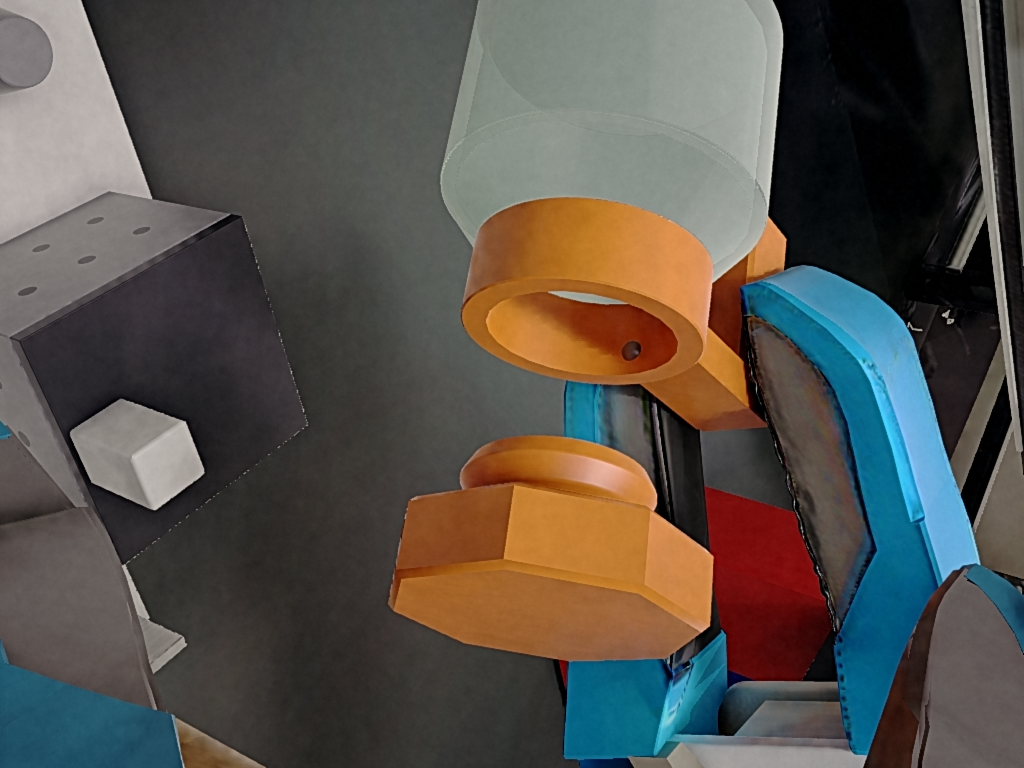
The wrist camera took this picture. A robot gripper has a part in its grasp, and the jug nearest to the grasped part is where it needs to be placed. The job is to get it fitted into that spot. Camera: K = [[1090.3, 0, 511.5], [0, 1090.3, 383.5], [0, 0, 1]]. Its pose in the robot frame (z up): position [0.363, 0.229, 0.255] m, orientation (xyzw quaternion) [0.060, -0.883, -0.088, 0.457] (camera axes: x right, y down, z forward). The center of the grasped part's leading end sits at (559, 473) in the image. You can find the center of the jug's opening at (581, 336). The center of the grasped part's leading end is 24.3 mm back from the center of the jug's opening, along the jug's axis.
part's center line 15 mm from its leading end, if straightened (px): (545, 569)

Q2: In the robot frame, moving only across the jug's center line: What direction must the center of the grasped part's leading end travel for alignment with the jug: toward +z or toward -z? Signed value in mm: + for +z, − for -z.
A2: -0.9

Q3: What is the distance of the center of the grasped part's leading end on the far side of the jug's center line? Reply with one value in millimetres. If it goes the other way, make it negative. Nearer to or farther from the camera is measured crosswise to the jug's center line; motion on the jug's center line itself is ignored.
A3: -2.0

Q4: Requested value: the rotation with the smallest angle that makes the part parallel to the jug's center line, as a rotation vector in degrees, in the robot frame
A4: [-4, 0, 4]
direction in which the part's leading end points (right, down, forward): [0.13, -0.88, 0.45]
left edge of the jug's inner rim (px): (485, 322)
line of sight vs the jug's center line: 65.7°
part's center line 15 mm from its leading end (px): (548, 567)

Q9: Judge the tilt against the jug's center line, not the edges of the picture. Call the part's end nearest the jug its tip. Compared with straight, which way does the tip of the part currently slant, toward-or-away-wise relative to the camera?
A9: Away from the camera

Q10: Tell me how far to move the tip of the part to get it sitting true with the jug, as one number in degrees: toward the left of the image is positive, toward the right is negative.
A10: -1.6°

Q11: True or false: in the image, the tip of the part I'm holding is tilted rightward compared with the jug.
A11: False
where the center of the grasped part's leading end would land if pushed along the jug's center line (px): (581, 331)

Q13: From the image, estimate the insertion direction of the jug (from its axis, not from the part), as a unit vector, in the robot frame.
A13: [-0.37, -0.89, -0.27]
